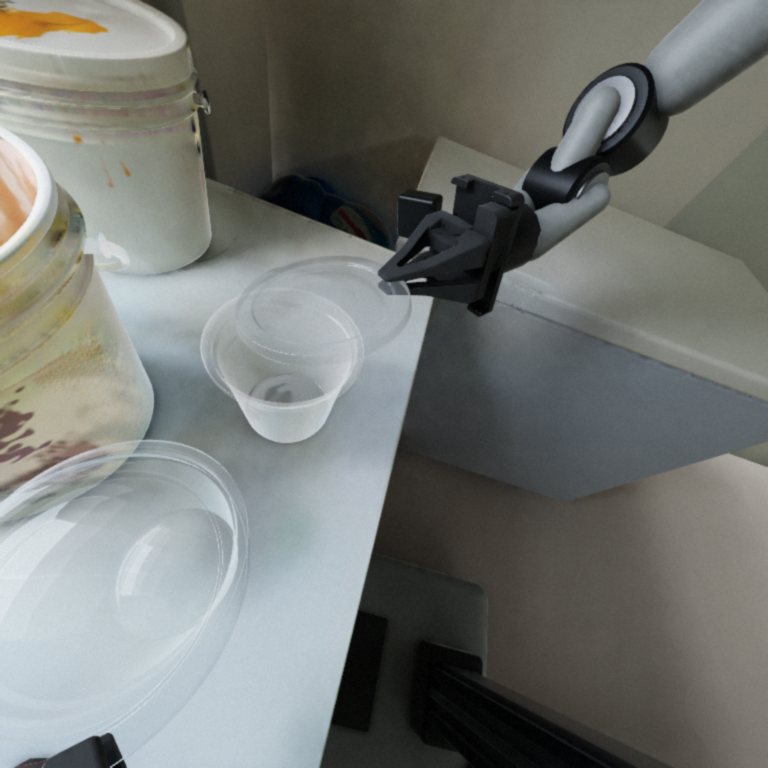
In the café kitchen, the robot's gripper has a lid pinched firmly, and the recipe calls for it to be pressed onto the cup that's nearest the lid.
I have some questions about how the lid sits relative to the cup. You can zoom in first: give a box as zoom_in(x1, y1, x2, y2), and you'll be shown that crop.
zoom_in(110, 140, 510, 540)
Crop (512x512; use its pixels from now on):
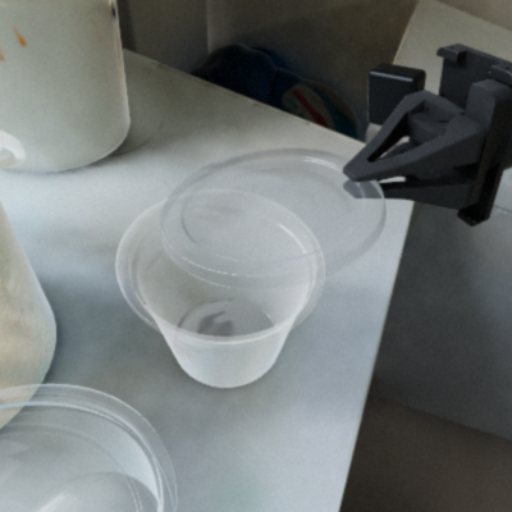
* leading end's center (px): (276, 211)
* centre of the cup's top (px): (228, 257)
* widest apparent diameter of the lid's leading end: 225 px
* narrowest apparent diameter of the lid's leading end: 130 px
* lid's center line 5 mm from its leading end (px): (275, 203)
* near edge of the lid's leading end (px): (271, 289)
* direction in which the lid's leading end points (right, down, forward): [0.01, 0.66, 0.75]
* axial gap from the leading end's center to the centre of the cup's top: 30 mm
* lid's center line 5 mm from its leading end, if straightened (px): (277, 204)
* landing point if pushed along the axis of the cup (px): (272, 245)
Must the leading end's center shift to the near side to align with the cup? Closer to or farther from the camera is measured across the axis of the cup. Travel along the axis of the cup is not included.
yes
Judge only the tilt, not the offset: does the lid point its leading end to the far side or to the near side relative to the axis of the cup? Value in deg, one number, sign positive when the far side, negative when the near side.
-9.7
